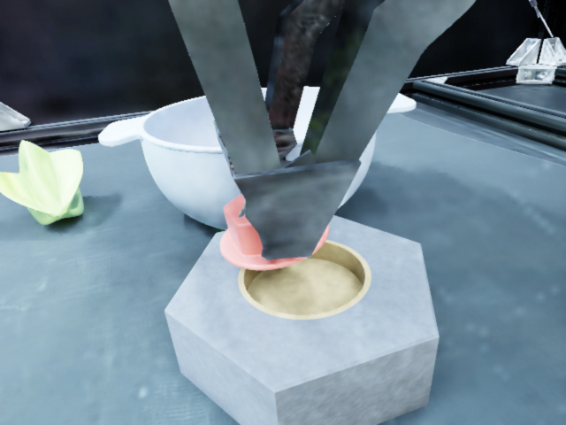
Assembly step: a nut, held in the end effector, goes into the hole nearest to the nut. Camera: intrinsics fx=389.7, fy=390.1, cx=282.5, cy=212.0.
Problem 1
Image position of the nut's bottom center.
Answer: [274, 237]
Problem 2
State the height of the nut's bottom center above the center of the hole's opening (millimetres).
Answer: 10.9
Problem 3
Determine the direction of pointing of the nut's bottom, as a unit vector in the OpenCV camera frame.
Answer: [0.18, 0.86, 0.48]
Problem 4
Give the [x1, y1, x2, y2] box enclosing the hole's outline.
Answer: [243, 240, 365, 314]
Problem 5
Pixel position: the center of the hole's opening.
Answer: [303, 272]
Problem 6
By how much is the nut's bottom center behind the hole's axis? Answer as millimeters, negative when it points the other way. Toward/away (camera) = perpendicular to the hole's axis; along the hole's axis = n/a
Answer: +4.7
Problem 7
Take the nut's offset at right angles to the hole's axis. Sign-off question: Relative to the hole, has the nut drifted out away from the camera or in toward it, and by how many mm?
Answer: Out away from the camera, 4.7 mm
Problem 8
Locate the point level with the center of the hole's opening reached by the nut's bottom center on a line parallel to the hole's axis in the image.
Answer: [277, 265]
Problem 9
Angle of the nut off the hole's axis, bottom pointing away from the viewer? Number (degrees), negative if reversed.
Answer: +1
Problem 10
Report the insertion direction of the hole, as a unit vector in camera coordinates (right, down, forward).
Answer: [0.06, 0.88, 0.47]
